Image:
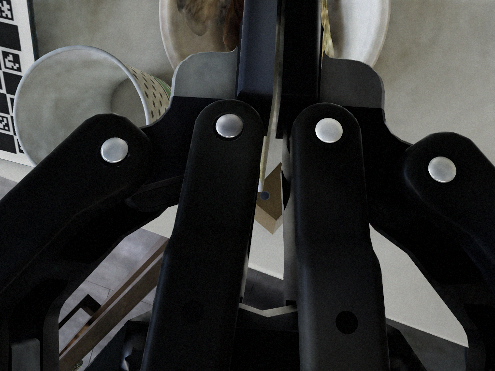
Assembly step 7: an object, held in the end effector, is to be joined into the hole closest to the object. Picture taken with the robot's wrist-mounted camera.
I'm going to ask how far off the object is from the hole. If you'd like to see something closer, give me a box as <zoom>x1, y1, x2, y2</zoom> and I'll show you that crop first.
<zoom>210, 140, 310, 240</zoom>
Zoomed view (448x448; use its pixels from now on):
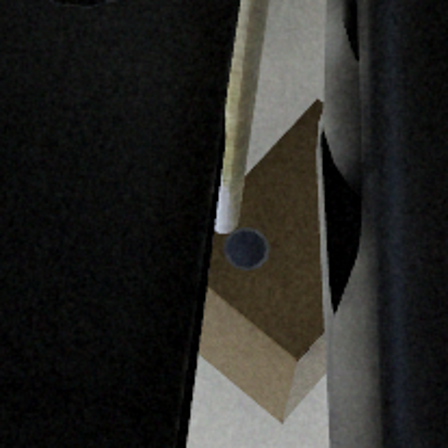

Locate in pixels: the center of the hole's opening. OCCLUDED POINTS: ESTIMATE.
[246, 248]

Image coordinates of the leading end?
[224, 219]

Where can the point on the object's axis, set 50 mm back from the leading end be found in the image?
[235, 115]

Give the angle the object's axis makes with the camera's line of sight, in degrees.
15.1°

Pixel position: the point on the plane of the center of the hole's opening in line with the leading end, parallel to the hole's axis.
[219, 266]

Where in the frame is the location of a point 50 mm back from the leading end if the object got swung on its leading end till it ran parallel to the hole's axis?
[238, 74]

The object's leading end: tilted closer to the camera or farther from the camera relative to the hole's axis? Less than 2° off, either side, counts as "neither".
Farther

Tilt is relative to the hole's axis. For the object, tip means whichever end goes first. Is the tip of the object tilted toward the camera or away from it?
away

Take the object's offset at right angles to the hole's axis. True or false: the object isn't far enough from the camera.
True

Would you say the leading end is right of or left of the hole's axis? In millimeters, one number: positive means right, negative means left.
-3.9

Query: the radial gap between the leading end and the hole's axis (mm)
5.3 mm

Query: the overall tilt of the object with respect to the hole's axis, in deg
6.3°
